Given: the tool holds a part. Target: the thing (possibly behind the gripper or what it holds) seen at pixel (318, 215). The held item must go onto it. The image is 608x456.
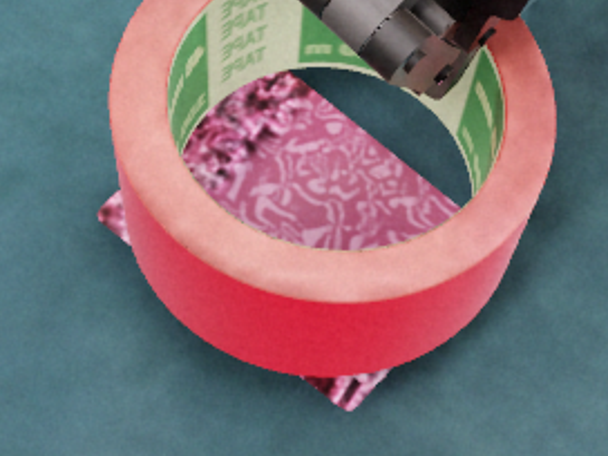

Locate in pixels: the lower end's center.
[327, 192]
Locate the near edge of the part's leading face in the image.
[296, 375]
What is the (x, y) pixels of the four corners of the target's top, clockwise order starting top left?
[120, 185], [270, 54], [506, 243], [371, 393]
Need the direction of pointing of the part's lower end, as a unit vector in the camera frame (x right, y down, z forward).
[-0.22, 0.44, 0.87]
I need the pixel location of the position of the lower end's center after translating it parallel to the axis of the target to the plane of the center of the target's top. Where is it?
[321, 224]
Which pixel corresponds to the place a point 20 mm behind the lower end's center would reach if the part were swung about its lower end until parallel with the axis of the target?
[333, 156]
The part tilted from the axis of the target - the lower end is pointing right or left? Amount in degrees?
1° right
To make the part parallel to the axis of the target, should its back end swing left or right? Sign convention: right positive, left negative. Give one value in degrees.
1
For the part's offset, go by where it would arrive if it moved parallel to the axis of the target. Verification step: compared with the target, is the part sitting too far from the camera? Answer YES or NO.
NO
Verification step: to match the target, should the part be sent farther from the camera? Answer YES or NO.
YES
